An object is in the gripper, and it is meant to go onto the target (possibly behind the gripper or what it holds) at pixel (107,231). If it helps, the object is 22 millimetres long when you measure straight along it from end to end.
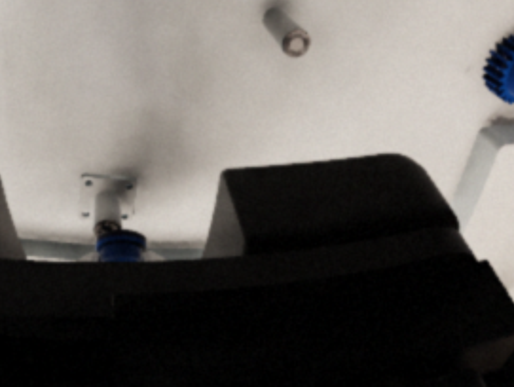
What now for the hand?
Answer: Swing the object's back end 23 deg towards the camera, pivoting on its leading end. Shift the object 3.7 mm left. Then guide it straight on.
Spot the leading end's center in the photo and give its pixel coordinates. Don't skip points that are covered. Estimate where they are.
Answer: (121, 239)
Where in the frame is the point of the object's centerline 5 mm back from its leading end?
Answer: (121, 254)
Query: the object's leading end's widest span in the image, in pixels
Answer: 51
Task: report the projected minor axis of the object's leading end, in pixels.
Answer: 21
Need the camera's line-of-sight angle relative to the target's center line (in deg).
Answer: 41
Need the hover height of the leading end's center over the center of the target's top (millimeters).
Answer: 3.6
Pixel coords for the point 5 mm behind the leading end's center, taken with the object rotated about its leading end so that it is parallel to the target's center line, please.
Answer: (121, 250)
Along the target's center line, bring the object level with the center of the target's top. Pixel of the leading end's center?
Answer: (120, 231)
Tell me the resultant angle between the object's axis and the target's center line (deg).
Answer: 23
